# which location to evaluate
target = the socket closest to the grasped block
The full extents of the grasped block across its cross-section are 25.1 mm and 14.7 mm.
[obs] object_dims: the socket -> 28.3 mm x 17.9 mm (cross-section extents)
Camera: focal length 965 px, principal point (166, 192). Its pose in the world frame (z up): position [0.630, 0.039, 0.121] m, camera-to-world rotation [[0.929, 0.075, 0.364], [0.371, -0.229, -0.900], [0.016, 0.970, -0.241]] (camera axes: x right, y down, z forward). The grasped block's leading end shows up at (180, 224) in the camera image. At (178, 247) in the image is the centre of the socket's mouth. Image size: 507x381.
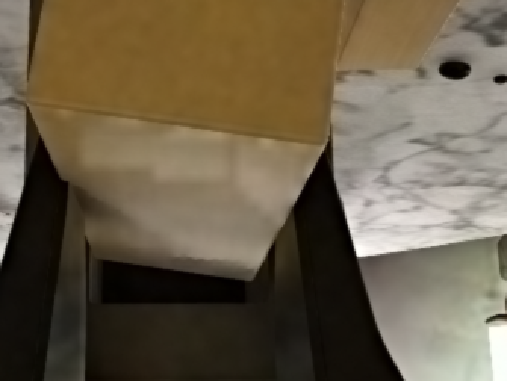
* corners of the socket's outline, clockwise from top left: (90, 193), (265, 192), (269, 303), (89, 303)
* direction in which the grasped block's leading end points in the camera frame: [0.01, 0.24, 0.97]
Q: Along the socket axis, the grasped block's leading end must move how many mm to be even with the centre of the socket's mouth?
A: Hard to tell when looking along the axis: probably 0 to 8 mm. A side view would help.
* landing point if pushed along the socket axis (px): (179, 228)
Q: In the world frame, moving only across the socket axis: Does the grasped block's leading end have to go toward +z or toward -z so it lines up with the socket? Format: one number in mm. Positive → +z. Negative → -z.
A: 3.1
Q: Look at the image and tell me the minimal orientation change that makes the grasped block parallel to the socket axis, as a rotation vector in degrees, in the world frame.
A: [0, 0, -1]
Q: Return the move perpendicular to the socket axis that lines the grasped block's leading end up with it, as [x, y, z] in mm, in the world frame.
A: [-0.2, -0.1, 3.1]
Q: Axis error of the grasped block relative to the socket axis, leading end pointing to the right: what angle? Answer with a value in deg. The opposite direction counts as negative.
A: 1.1
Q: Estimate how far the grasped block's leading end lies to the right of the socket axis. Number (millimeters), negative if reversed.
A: 0.1
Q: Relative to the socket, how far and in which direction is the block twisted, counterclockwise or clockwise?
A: It's twisted 8.9° clockwise.
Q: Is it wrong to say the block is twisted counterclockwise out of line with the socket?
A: Yes
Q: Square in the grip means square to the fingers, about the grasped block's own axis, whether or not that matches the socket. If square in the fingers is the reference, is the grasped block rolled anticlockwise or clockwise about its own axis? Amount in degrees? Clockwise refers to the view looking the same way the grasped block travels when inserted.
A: 8.3 degrees clockwise
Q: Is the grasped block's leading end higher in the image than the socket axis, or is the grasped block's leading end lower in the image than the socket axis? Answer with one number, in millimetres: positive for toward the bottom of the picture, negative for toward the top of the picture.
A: -3.1
